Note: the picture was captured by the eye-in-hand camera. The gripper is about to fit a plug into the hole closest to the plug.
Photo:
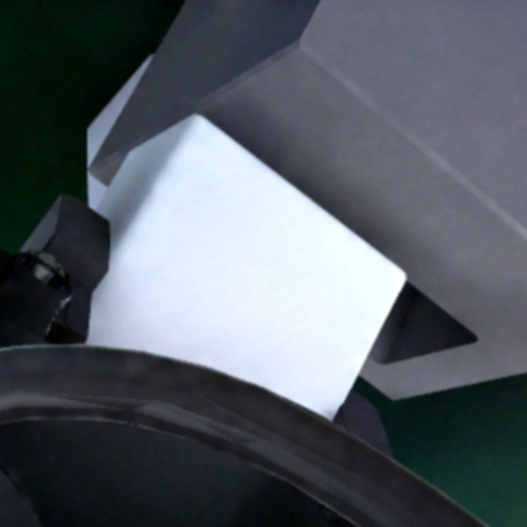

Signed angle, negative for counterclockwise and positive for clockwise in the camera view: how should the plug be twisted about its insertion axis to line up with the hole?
2°

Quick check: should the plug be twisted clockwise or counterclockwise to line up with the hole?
clockwise

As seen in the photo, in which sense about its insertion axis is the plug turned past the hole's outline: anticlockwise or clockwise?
anticlockwise

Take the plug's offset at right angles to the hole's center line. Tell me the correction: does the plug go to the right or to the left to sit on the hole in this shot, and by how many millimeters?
To the right, 13.0 millimeters

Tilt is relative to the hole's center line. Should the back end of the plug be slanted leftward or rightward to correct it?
It should be slanted rightward.

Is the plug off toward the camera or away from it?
toward

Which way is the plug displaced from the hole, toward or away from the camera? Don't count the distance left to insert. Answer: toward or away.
toward

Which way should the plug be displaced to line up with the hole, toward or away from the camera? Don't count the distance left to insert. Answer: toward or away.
away

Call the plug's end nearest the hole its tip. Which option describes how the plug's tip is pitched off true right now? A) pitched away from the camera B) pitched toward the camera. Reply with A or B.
B

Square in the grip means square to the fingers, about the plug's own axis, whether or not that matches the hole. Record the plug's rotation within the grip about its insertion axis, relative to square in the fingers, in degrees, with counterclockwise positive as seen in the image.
-4°

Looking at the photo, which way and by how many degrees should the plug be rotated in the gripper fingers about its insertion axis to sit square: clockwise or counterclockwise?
counterclockwise, 4°

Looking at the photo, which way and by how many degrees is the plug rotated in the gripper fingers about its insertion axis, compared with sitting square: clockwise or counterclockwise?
clockwise, 4°
